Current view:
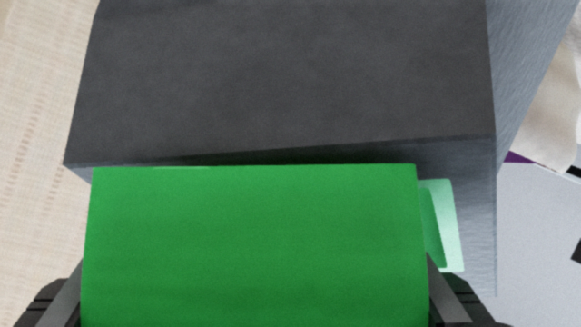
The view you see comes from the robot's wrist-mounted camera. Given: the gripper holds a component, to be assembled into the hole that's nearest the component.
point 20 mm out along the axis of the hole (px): [318, 310]
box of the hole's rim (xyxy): [164, 188, 448, 272]
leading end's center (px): [257, 225]
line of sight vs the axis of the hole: 72°
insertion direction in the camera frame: [0.05, -0.91, 0.41]
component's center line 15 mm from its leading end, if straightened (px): [252, 288]

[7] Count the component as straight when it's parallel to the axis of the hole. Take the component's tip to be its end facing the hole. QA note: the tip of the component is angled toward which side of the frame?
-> Left

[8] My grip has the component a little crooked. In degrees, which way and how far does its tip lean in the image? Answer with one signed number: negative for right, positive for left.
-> 4°

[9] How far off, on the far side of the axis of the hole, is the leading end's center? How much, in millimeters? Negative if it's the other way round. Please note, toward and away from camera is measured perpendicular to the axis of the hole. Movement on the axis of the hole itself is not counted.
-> -28.4

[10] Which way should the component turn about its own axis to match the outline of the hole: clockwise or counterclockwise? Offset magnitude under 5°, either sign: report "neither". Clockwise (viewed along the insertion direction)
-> counterclockwise

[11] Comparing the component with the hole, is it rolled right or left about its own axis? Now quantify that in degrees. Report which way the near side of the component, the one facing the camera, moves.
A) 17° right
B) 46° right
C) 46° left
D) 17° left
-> A

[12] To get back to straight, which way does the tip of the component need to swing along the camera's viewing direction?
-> Toward the camera

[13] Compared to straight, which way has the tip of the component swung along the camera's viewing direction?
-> Away from the camera

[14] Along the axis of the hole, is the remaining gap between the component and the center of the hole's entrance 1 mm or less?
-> no
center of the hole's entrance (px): [321, 238]

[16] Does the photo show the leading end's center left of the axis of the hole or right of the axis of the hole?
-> left

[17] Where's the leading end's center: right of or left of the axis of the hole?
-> left
